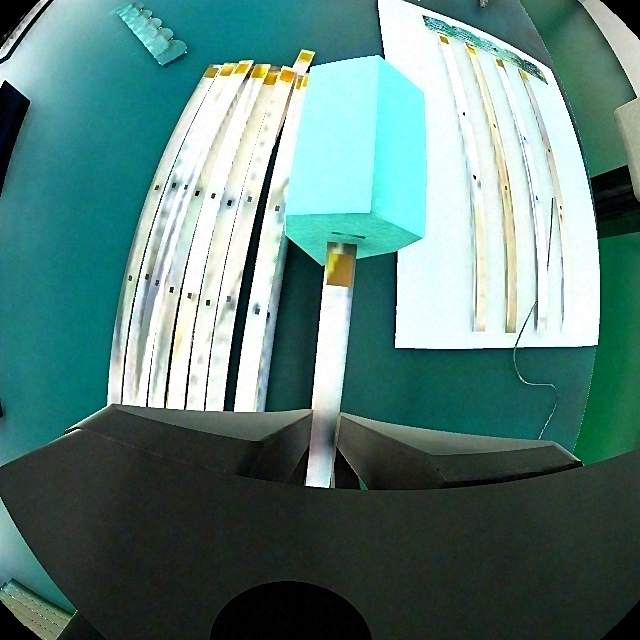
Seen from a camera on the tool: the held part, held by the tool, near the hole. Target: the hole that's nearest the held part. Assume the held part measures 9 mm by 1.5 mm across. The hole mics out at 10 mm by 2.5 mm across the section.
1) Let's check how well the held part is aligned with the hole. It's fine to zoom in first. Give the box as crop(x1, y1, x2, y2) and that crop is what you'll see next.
crop(290, 200, 420, 330)
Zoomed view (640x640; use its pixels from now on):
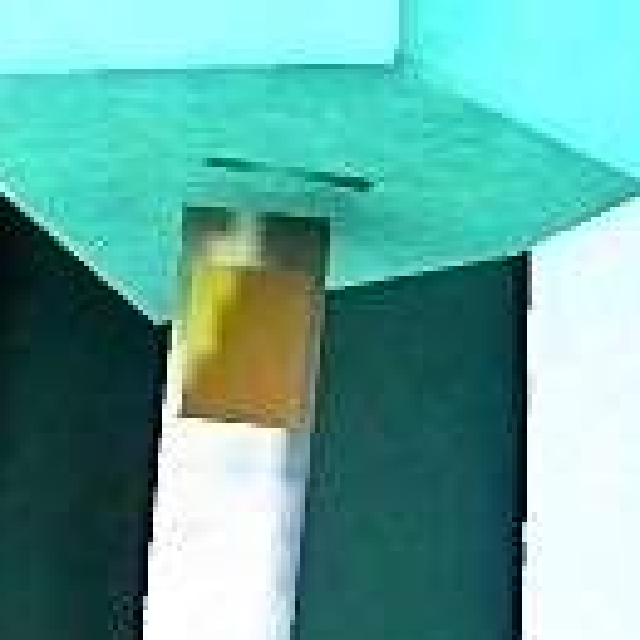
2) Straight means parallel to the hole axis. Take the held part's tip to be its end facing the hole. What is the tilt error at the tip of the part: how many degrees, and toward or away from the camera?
5° toward the camera
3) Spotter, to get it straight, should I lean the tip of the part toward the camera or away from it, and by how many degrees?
Away from the camera, 5°
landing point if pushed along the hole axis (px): [259, 194]
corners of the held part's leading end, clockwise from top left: [183, 203], [332, 219], [329, 222], [183, 207]
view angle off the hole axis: 75°
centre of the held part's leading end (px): [257, 212]
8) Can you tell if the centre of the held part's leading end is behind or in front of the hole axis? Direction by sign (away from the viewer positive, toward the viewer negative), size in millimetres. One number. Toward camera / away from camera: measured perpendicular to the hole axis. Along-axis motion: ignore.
5.9
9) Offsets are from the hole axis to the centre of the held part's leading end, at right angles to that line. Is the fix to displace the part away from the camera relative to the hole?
No
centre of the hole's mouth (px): [292, 173]
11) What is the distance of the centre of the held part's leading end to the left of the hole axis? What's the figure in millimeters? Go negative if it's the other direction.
1.8
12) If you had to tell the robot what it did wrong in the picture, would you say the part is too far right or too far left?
I'd say it's too far left.
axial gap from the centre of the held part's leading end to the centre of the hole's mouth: 1.1 mm
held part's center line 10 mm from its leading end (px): [242, 375]
